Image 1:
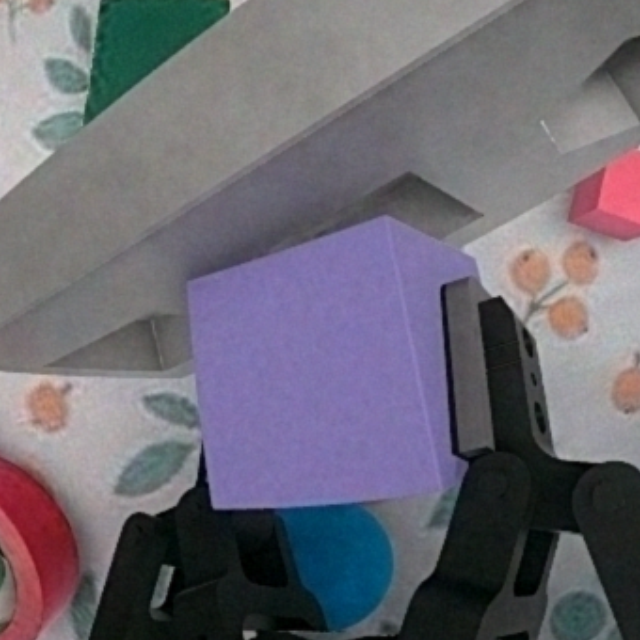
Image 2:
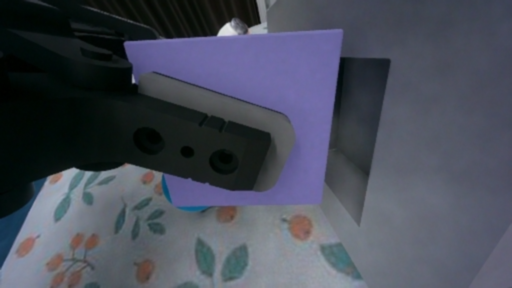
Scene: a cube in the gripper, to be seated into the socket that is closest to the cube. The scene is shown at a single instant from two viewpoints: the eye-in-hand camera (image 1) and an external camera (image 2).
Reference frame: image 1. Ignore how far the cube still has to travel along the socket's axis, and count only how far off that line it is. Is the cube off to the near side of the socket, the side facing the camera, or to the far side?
near
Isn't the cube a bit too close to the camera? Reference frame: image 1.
Yes
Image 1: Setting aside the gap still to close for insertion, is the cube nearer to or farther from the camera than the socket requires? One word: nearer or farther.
nearer
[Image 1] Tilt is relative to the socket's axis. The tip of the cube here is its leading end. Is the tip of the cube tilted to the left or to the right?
The tip is tilted to the right.
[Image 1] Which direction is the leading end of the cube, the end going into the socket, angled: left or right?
right
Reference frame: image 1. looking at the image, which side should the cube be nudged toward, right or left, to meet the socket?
right
